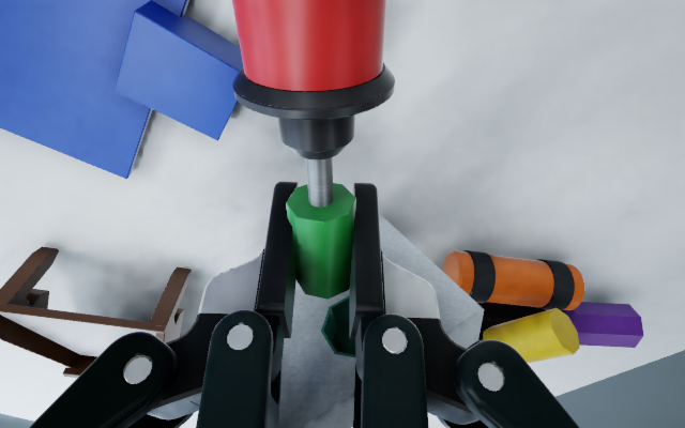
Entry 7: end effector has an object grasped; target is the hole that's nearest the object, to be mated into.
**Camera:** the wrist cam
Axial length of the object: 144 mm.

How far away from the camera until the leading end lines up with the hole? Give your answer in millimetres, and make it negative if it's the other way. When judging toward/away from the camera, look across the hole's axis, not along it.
-7.0
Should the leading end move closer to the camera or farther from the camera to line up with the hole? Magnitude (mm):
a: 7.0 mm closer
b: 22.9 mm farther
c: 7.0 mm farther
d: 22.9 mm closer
a
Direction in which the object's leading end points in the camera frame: [0.01, 0.78, 0.63]
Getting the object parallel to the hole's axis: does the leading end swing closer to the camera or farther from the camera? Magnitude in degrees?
0°
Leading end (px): (325, 276)
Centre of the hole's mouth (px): (358, 324)
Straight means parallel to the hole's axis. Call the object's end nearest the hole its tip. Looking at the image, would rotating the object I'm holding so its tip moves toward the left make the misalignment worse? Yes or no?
Yes
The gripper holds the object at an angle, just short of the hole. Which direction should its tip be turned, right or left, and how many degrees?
Right, 8 degrees
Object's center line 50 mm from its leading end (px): (316, 114)
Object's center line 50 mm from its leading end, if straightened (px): (283, 119)
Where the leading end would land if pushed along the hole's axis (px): (334, 310)
